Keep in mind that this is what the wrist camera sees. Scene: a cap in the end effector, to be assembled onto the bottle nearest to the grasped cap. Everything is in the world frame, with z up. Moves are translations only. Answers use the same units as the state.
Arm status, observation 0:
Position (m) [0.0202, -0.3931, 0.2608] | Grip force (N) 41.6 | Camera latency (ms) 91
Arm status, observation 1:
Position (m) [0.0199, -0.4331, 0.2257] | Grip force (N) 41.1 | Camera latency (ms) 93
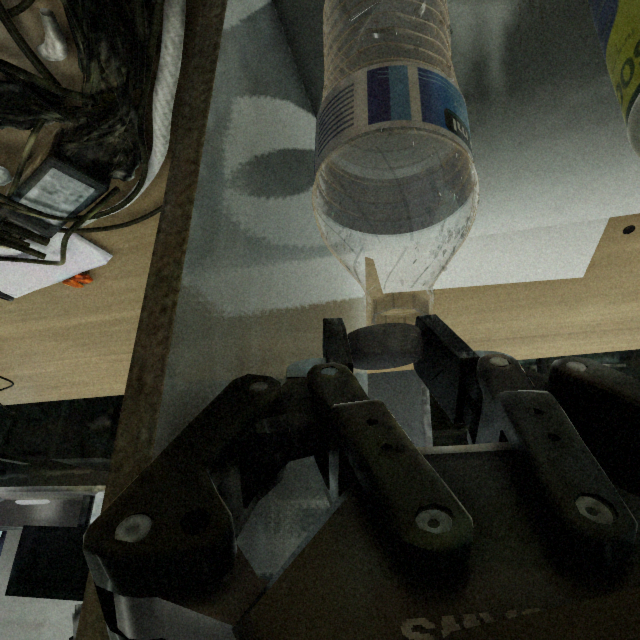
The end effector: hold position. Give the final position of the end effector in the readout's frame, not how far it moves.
[0.0199, -0.4331, 0.2257]
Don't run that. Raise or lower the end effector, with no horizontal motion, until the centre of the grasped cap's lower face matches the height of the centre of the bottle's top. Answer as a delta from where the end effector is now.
[0.0000, 0.0000, -0.0082]
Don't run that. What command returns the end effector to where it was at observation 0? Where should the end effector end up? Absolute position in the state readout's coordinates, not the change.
[0.0202, -0.3931, 0.2608]
